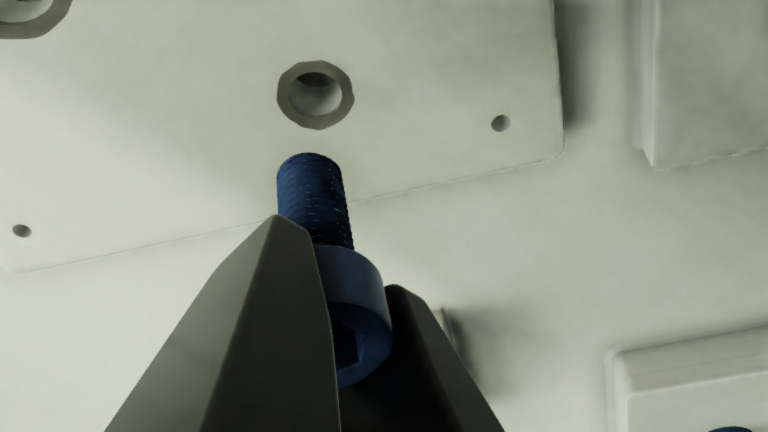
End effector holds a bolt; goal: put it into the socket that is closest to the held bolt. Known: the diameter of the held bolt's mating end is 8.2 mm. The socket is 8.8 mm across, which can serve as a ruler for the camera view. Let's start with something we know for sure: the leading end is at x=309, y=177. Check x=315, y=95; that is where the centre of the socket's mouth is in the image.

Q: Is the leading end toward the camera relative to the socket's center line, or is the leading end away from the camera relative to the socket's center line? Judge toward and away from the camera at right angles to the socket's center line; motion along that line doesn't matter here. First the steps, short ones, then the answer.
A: Leading end at x=309, y=177, socket at x=315, y=95
Gap along the axis ≈ 29.7 mm
Pushed straight in, it lands at x=315, y=59
Its miss has a component of 36.6 px toward the camera
Scale that way ≈ 5.47 px/mm
Offset = 36.6 / 5.47 = 6.7 mm
=> Toward
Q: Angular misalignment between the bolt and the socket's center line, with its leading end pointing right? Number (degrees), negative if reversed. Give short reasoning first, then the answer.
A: Leading end at x=309, y=177
10 mm back along its center line: x=314, y=227
If it were straight, that would be at x=306, y=231
The difference has a component of 8.0 px right
At about 8.76 px/mm, that's 8.0 / 8.76 = 0.9 mm
Its rear end leans asin(0.9 / 10) = 5° that way, so its leading end points left
=> -5
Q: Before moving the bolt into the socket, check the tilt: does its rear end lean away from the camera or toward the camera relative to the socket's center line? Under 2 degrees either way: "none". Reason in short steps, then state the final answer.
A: If it were straight, the bolt would be seen about 39° from end-on
It's seen about 35° from end-on
Its rear end leans 39 - 35 = 4° toward the camera, so its leading end points away from the camera
=> Toward
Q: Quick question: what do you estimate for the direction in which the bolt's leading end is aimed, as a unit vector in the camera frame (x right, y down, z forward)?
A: [-0.14, -0.62, 0.77]
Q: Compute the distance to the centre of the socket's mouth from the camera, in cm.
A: 11.8 cm
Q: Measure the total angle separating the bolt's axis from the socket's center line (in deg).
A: 6 degrees
